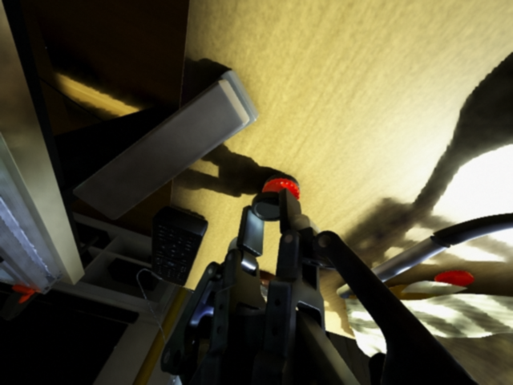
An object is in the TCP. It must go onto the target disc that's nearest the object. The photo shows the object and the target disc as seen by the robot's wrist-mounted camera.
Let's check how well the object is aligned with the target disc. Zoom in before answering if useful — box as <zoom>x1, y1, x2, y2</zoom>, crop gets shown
<zoom>210, 170, 320, 280</zoom>
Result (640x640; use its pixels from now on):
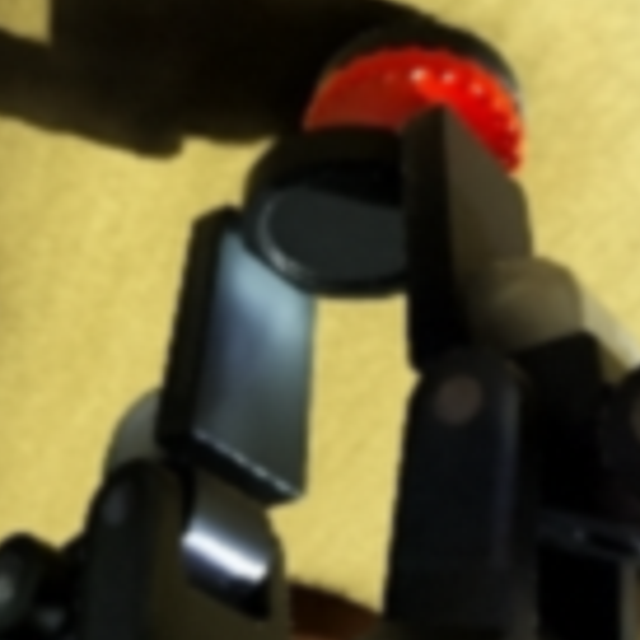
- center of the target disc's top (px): (410, 160)
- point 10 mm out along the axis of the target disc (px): (409, 206)
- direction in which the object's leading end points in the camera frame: [0.07, -0.71, 0.70]
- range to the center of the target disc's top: 13.7 cm
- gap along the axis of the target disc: 6.0 mm
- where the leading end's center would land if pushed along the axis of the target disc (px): (355, 173)
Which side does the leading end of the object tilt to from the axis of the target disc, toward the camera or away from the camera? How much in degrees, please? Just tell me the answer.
8 degrees toward
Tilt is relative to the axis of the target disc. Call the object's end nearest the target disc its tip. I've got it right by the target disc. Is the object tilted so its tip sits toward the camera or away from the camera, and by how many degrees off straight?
Tip toward the camera, 8°
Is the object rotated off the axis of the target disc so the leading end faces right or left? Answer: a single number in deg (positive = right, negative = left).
-3
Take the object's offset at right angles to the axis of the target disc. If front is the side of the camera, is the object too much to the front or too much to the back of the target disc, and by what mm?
Too much to the back, 3.2 mm.
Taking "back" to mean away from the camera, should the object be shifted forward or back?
forward
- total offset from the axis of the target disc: 8.5 mm
